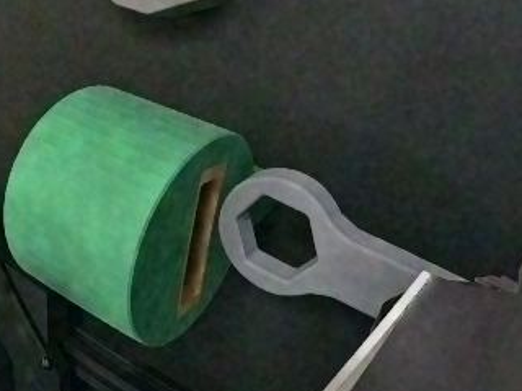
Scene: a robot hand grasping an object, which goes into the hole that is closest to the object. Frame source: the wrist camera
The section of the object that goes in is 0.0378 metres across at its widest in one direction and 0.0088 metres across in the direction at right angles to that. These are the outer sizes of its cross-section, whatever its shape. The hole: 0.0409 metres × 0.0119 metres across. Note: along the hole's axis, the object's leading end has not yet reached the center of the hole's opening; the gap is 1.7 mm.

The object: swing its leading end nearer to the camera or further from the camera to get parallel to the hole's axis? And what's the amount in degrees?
2 deg further

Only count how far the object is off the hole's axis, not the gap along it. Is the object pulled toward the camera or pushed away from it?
pushed

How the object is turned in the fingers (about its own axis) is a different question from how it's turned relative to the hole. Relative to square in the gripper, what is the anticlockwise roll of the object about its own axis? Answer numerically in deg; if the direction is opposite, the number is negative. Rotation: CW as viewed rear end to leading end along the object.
2

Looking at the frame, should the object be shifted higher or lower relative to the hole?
Lower

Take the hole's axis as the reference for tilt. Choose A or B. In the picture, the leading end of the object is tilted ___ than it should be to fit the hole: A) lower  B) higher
B

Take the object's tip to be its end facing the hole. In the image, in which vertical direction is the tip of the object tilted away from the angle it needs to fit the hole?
Up

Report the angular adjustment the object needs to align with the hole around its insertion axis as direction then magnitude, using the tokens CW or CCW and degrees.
CW 7

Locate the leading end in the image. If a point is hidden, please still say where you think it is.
[226, 207]

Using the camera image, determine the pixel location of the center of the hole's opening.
[199, 243]

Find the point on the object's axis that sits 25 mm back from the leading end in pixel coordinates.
[299, 243]

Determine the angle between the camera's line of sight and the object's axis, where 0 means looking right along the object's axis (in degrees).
70

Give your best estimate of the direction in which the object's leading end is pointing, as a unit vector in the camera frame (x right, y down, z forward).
[-0.91, -0.41, 0.10]

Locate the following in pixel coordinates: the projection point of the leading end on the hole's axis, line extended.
[204, 245]

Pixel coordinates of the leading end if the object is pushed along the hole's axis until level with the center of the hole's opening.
[221, 205]
